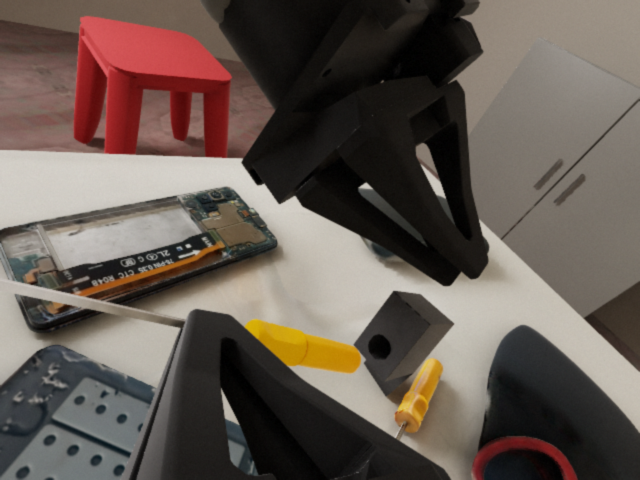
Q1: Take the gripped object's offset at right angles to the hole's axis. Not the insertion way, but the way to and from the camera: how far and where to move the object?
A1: 4 mm farther from the camera

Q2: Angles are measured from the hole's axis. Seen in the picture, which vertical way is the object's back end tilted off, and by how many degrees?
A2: Up, 14°

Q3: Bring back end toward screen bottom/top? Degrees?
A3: Toward screen bottom, 14°

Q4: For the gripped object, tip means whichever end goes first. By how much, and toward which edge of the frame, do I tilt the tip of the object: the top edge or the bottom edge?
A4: 14° toward the top edge

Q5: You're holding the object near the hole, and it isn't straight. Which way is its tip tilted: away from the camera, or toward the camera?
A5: toward

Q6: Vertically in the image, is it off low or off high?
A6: Low
